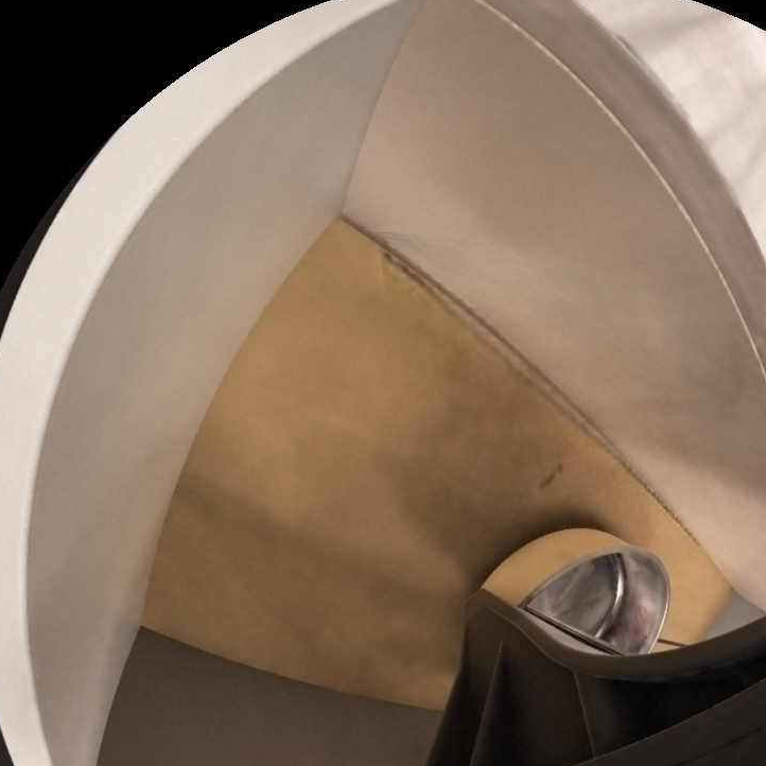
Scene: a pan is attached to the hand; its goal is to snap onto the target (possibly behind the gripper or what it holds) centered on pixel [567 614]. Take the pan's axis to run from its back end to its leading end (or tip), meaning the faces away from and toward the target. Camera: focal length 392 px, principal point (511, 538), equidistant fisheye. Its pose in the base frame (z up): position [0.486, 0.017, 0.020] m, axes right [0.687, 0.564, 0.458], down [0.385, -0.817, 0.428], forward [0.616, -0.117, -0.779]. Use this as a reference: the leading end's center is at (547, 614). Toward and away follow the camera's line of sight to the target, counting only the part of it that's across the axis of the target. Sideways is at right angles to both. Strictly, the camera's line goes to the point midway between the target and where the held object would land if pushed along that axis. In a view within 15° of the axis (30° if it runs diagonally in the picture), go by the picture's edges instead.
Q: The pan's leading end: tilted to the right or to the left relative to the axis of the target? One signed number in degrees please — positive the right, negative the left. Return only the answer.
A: -1
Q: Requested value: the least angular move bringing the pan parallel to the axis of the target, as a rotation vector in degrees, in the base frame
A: [1, 0, 0]
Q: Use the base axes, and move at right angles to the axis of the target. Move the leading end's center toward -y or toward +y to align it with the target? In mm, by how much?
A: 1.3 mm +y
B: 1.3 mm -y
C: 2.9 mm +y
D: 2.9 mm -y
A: C
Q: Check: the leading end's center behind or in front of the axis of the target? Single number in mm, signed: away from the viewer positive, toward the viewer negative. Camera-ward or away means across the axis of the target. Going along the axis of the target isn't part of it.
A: -13.8
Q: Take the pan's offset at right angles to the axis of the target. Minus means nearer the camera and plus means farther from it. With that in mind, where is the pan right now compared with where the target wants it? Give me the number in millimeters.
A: -13.8 mm
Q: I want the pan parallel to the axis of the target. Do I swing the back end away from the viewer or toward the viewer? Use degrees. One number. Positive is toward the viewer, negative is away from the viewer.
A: -1
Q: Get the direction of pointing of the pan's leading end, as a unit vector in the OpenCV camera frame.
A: [-0.47, -0.40, 0.79]
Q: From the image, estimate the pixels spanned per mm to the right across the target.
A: 2.0
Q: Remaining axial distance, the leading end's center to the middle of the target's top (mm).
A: 2.4 mm
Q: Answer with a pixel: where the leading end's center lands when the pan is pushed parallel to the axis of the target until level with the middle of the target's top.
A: (545, 611)
